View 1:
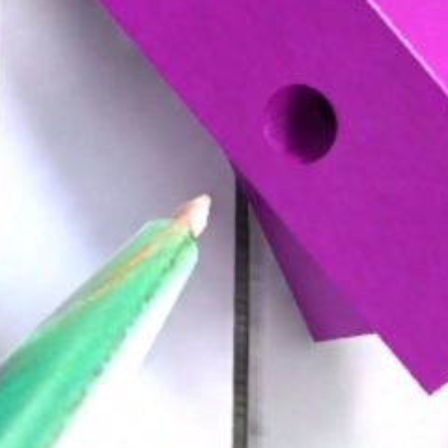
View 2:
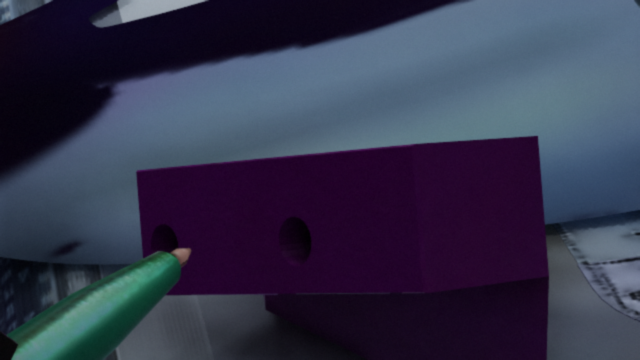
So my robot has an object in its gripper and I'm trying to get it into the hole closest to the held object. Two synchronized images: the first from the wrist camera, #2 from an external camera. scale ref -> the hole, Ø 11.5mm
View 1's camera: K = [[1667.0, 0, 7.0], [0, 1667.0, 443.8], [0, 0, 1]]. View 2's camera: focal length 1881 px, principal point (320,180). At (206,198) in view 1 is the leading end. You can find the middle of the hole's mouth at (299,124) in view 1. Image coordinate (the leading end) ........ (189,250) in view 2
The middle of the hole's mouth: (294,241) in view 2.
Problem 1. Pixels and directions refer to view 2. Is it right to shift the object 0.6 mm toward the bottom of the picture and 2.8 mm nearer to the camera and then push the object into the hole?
Not yet. That move goes the wrong way. Swing the object's back end 21° toward the top of the picture and 14° further from the camera, pivoting on its leading end. Move the object 0.6 mm toward the bottom of the picture and 2.8 mm further from the camera. Then push it straight in.
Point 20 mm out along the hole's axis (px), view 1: (235,159)
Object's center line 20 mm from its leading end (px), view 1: (126,301)
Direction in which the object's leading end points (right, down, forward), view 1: [0.55, -0.70, 0.46]
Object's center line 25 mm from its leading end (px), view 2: (123,299)
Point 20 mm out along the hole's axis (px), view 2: (227,248)
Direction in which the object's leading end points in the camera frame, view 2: [0.50, -0.38, 0.78]
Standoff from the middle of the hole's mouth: 32.9 mm
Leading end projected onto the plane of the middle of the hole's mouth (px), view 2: (302,238)
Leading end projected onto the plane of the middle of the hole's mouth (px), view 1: (315,136)
